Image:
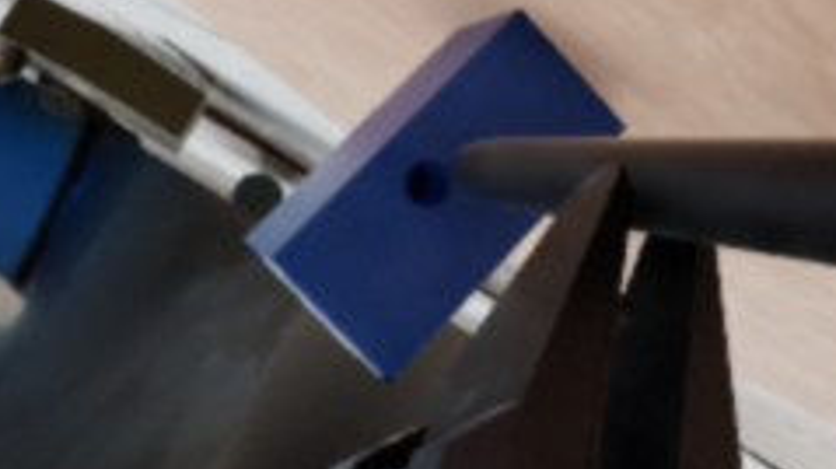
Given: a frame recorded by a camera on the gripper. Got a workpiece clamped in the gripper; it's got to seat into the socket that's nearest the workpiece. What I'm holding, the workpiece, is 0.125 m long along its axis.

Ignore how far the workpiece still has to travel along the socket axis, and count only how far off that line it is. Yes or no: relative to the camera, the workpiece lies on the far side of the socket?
Yes

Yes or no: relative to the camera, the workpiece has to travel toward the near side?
Yes

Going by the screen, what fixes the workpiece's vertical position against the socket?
Bring it lower

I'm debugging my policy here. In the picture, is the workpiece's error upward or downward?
Upward

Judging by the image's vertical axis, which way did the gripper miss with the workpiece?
Up
